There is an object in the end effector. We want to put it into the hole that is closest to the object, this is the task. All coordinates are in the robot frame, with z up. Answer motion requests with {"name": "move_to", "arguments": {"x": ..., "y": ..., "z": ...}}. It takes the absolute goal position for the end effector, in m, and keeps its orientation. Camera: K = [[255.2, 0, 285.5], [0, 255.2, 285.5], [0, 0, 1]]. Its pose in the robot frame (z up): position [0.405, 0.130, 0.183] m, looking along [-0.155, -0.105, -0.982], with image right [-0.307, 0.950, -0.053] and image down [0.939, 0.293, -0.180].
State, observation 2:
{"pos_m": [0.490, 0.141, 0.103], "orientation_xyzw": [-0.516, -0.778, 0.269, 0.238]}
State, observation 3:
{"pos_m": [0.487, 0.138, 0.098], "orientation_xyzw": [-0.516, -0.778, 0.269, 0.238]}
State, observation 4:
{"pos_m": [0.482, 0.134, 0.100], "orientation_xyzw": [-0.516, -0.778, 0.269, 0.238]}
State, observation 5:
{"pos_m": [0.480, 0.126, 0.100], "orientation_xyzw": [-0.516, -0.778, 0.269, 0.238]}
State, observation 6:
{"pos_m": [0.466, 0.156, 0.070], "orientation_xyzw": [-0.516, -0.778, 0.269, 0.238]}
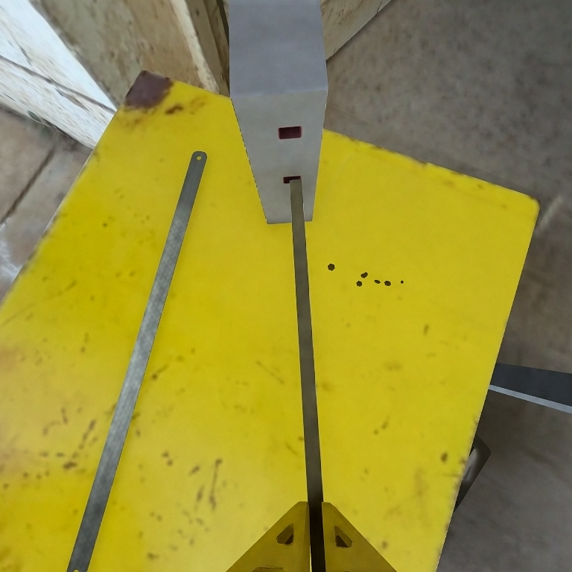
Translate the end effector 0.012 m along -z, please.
{"name": "move_to", "arguments": {"x": 0.466, "y": 0.156, "z": 0.058}}
